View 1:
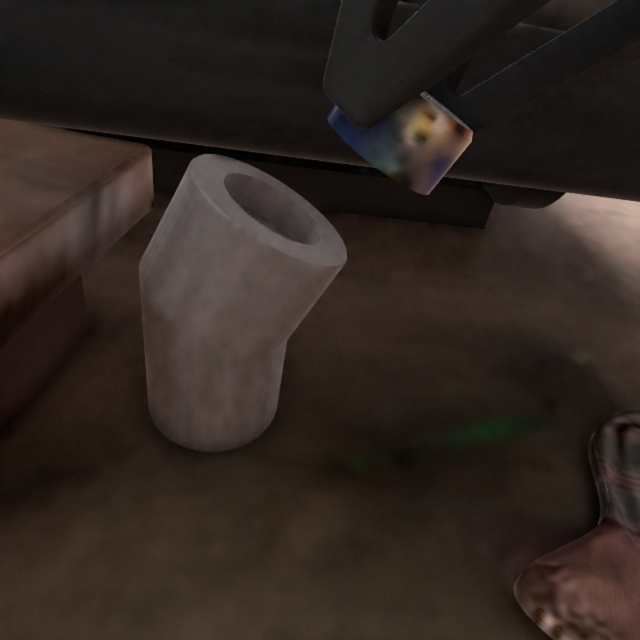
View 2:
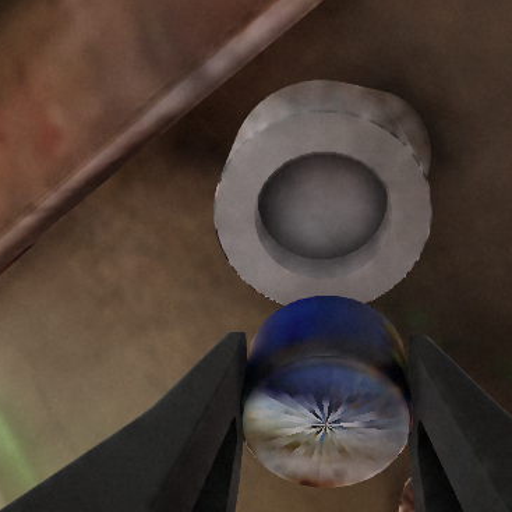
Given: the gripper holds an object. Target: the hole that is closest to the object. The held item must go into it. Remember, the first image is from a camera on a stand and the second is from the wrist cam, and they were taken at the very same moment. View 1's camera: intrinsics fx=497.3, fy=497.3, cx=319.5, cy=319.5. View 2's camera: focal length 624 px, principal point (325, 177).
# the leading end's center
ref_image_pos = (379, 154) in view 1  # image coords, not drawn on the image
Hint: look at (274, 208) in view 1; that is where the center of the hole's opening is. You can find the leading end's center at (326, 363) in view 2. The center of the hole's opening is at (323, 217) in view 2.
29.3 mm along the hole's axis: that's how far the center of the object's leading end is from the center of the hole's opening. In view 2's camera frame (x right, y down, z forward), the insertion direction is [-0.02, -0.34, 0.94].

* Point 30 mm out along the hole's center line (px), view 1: (335, 110)
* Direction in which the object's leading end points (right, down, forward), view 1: [-0.55, 0.69, 0.48]
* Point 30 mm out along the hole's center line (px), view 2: (326, 283)
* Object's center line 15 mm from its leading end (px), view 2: (326, 419)
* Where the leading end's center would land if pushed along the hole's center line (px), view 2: (323, 286)
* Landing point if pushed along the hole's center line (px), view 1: (312, 249)
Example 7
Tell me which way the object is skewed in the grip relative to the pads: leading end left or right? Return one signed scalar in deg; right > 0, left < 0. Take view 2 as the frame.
0
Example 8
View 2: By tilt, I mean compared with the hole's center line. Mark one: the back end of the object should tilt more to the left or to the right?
right
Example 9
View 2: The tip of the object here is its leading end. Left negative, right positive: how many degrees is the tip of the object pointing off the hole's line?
2°
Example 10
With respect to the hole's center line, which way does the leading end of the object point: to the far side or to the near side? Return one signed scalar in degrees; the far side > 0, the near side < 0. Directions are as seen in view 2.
-1
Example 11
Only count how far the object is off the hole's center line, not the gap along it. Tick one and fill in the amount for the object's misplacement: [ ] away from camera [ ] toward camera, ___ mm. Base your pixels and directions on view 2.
Away from camera, 17.6 mm
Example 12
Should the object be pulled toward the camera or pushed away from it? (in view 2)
pulled
